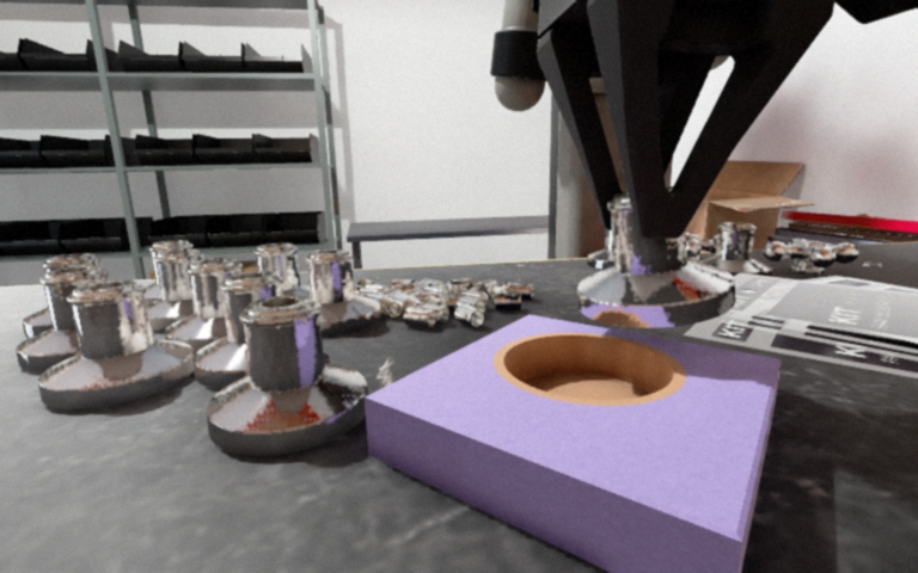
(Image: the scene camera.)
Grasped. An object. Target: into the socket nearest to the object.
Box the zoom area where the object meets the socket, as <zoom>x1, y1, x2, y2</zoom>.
<zoom>430, 40, 890, 500</zoom>
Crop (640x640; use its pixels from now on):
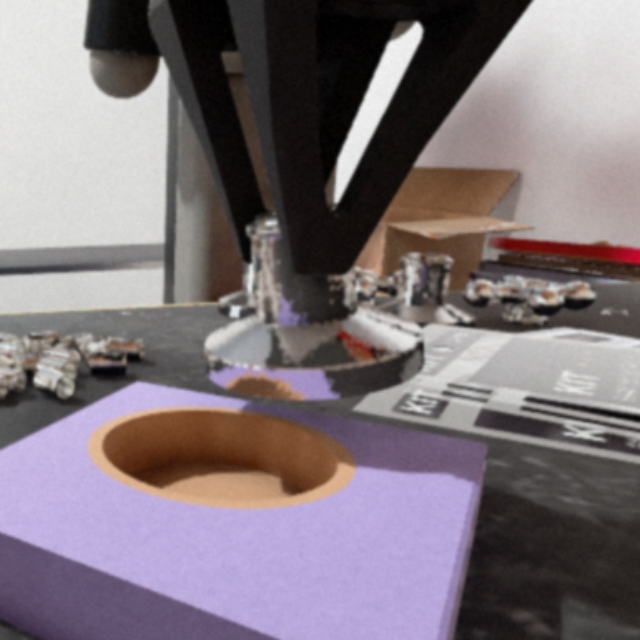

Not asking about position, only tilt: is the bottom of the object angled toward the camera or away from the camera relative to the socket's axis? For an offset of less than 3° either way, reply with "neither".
Away

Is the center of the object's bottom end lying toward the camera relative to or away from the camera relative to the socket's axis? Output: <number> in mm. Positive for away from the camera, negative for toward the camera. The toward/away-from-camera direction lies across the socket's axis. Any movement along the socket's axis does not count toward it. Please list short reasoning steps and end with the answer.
Bottom at (308, 362), socket at (214, 447)
Gap along the axis ≈ 15.9 mm
Pushed straight in, it lands at (304, 415)
Its miss has a component of 40.7 px away from the camera
Scale that way ≈ 1.28 px/mm
Offset = 40.7 / 1.28 = 31.8 mm
Final answer: 31.8

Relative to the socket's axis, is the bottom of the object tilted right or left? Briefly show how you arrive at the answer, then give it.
Bottom at (308, 362)
20 mm back along its center line: (304, 293)
If it were straight, that would be at (314, 292)
The difference has a component of 10.1 px left
At about 3.92 px/mm, that's 10.1 / 3.92 = 2.6 mm
Its rear end leans asin(2.6 / 20) = 7° that way, so its bottom points right
Final answer: Right

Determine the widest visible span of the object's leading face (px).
219 px

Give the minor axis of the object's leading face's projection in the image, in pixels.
67 px

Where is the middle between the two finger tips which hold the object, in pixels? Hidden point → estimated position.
(290, 268)

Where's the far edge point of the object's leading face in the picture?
(304, 333)

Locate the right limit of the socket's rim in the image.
(337, 461)

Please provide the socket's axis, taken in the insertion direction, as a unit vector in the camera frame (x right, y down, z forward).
[0.02, 0.97, 0.23]
